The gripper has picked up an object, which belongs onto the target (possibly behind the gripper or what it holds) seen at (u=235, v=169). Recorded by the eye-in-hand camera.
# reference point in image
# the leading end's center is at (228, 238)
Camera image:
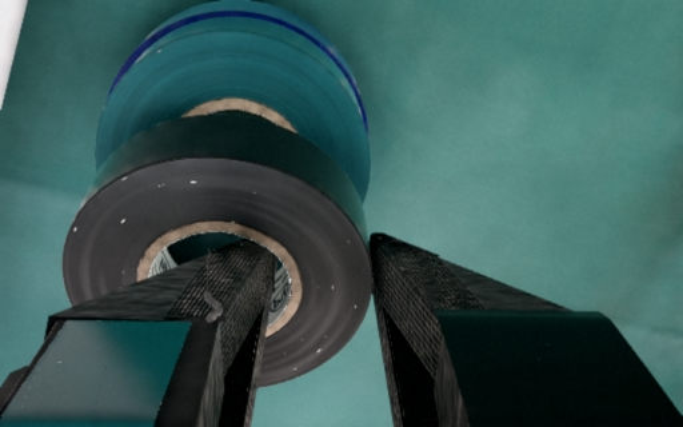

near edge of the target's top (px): (261, 33)
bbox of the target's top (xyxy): [94, 30, 371, 285]
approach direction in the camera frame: [-0.06, -0.44, 0.90]
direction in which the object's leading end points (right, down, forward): [-0.04, -0.57, 0.82]
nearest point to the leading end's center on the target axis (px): (231, 187)
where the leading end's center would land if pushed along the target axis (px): (232, 218)
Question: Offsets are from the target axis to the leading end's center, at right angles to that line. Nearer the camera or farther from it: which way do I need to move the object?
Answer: Nearer the camera.
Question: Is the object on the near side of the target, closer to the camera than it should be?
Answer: No
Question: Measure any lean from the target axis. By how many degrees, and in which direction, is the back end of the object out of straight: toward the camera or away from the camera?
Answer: 9°, away from the camera
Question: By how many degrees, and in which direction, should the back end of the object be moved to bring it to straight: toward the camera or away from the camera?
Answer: 9°, toward the camera
